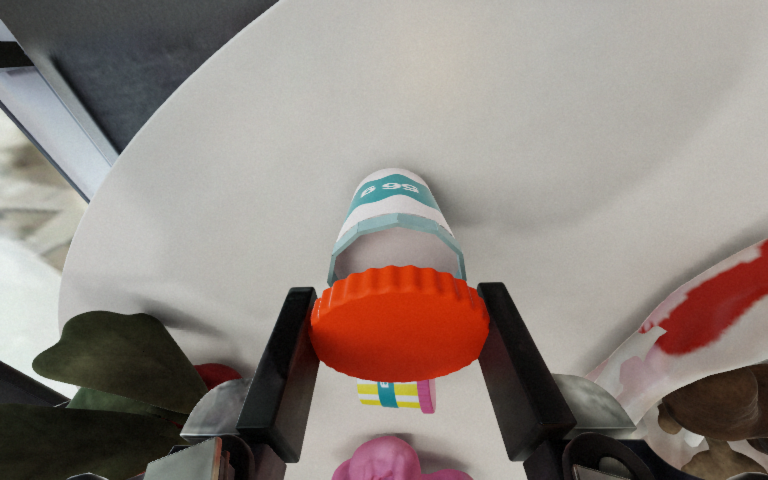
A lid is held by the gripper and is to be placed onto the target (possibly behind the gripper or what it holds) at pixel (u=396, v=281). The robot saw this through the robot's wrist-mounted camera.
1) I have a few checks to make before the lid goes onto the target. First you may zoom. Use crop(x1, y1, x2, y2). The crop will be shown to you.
crop(290, 180, 540, 430)
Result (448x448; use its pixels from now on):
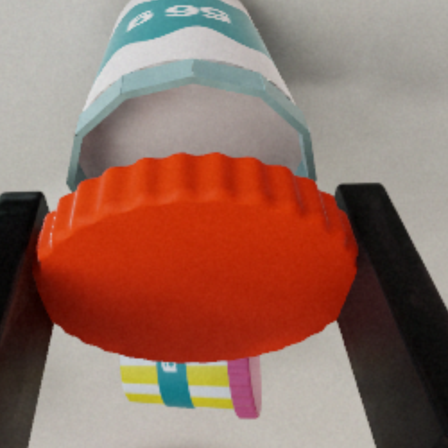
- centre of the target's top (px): [191, 182]
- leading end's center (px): [193, 255]
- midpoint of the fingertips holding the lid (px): [192, 211]
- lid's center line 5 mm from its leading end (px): [194, 282]
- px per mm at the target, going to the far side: 3.9
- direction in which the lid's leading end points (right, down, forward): [0.00, -0.66, 0.76]
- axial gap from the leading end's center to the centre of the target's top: 12.1 mm
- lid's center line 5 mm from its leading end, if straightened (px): [194, 281]
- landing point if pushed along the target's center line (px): [190, 202]
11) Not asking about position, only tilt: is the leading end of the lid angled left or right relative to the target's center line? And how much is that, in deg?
0°
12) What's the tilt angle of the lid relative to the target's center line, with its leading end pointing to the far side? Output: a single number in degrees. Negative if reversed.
-5
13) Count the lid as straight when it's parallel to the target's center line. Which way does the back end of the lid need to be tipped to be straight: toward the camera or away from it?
The back end needs to be tipped toward the camera.
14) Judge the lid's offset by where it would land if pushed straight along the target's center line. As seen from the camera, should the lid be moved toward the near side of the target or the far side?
near
